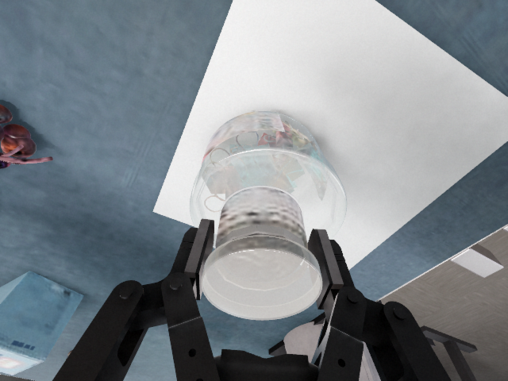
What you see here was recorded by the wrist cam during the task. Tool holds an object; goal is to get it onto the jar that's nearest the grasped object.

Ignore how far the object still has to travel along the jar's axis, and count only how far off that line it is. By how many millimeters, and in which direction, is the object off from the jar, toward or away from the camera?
4.3 mm toward the camera
